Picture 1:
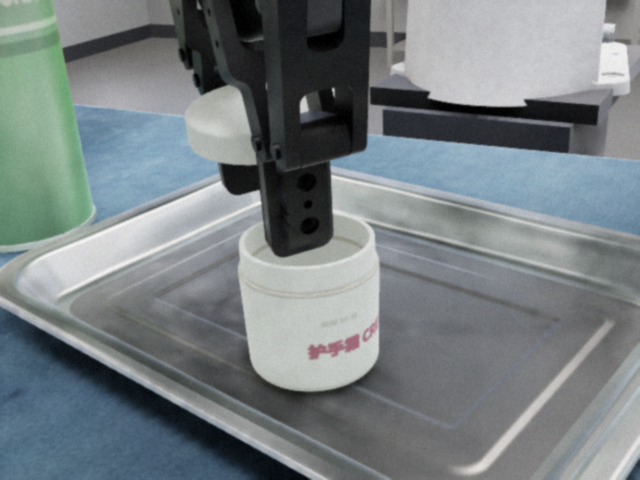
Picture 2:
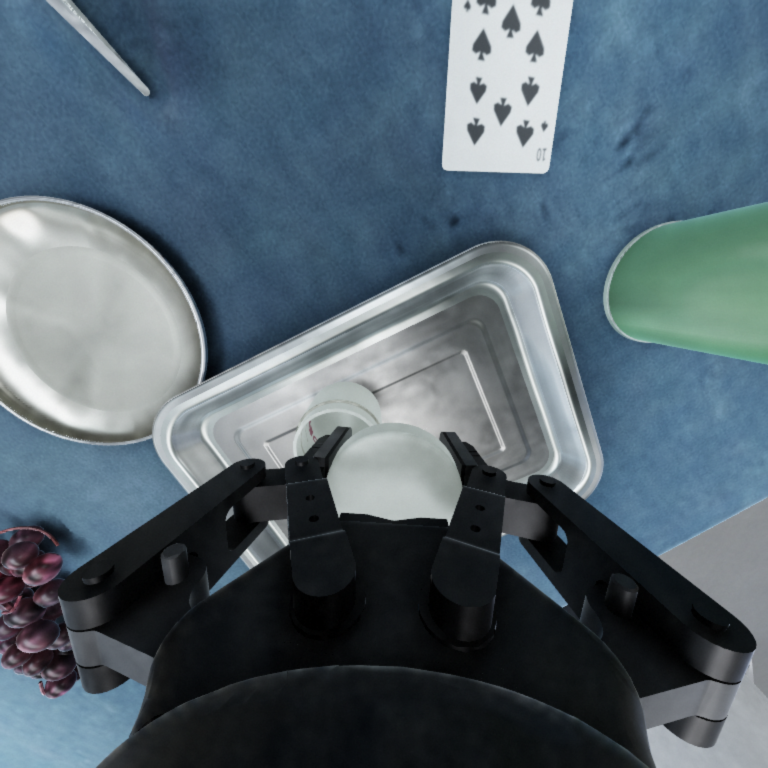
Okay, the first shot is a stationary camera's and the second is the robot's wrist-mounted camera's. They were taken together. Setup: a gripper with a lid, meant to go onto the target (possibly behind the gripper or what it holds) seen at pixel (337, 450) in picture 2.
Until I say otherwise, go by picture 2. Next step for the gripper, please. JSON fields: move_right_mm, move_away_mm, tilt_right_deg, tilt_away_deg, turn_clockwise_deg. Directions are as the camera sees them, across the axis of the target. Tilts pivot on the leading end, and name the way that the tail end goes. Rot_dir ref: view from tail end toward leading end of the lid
{"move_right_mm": -26.4, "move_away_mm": 3.5, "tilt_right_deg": 5, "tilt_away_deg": 4, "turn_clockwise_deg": 0}
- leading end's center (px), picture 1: [266, 131]
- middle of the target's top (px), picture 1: [306, 237]
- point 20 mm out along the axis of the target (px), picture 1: [302, 181]
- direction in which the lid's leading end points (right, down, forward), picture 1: [0.08, 0.85, 0.51]
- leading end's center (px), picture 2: [393, 482]
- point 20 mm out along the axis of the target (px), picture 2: [332, 472]
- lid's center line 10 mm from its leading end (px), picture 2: [393, 496]
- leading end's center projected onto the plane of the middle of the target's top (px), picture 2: [390, 446]
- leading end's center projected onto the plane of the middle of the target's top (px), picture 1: [273, 211]
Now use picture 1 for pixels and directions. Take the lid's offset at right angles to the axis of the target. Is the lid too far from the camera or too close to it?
Too far from the camera, by 24.4 mm.
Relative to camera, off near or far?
Far
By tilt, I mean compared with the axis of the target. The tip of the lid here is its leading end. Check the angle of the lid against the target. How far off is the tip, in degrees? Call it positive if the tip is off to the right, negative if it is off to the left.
+2°
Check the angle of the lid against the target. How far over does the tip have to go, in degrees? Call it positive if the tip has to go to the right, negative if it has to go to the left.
-2°
